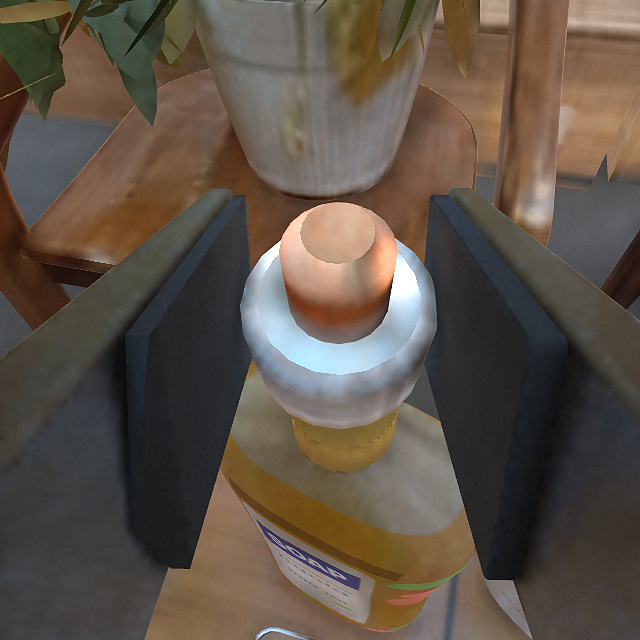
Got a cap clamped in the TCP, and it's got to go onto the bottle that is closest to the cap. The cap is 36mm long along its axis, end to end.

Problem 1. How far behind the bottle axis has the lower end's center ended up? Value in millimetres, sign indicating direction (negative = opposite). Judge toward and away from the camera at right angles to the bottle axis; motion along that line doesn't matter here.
-1.7

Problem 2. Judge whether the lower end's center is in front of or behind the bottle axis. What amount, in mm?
1.7 mm in front

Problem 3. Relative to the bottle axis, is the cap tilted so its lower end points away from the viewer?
Yes

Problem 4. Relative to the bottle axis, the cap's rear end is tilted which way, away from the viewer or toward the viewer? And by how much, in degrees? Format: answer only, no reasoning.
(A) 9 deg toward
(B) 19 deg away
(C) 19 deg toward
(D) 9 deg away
A

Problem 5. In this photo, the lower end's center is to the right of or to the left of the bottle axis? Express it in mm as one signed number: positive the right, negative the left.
-0.6

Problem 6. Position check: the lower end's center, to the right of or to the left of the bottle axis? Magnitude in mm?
0.6 mm left

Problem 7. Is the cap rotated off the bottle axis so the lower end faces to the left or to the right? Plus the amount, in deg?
0 deg

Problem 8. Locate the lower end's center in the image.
(339, 346)

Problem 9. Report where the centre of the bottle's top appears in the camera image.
(343, 393)

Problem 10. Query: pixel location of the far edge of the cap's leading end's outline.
(337, 274)

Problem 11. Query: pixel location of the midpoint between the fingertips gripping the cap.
(338, 272)

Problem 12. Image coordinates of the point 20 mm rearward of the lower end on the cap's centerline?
(338, 294)

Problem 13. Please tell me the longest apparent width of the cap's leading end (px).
167

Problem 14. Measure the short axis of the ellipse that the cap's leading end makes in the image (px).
153

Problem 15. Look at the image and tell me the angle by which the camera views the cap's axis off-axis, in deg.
23

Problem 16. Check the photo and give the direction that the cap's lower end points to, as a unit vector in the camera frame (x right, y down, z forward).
[0.04, 0.44, 0.90]

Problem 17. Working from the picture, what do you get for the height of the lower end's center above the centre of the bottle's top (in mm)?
22.5

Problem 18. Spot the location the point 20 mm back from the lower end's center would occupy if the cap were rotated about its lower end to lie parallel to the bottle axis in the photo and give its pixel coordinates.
(337, 277)

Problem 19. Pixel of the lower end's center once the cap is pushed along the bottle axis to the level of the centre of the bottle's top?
(341, 400)
